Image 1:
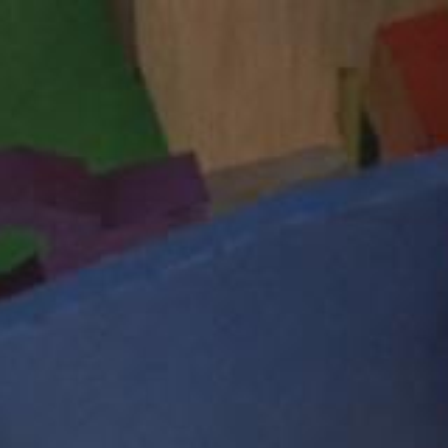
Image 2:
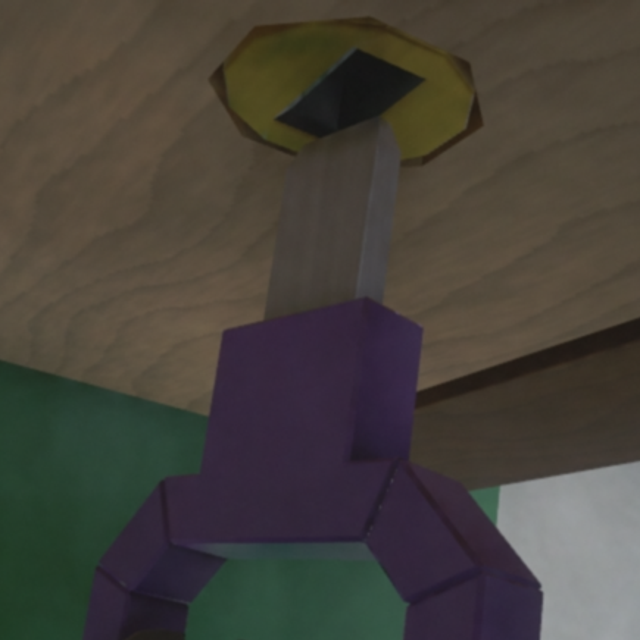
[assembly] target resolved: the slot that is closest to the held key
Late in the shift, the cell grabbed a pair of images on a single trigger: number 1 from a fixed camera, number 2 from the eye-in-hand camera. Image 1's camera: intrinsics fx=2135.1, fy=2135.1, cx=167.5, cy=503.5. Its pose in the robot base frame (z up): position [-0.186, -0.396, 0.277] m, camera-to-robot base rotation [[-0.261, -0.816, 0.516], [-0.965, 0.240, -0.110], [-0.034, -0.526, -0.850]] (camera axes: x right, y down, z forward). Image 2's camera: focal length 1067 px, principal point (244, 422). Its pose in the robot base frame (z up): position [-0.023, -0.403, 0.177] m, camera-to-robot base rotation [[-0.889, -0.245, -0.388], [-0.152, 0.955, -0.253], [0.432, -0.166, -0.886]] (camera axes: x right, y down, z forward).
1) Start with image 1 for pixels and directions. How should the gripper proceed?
Turn the held key 16 degrees counterclockwise, as seen from its tail end. Then slide it straight in.
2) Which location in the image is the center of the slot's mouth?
(368, 161)
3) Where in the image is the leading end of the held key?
(345, 170)
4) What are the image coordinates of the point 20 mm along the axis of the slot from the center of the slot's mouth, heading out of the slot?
(173, 209)
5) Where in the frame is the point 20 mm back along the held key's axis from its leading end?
(151, 217)
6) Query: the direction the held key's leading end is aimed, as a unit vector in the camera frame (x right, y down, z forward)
[0.96, -0.24, 0.11]
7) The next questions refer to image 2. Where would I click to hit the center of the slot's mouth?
(345, 100)
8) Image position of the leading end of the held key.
(346, 132)
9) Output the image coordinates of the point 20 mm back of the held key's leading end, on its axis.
(310, 392)
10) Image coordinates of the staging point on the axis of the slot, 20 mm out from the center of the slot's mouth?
(305, 357)
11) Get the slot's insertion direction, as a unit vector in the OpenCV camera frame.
[0.16, -0.96, 0.24]
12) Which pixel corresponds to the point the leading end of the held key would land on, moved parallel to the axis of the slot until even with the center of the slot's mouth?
(350, 102)
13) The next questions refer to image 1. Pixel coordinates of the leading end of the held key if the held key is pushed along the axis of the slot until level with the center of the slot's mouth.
(369, 165)
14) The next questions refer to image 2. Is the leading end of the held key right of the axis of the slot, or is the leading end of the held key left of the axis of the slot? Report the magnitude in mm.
0.4 mm right
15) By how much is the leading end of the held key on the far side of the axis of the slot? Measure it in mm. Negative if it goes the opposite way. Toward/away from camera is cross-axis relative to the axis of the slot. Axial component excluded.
0.2
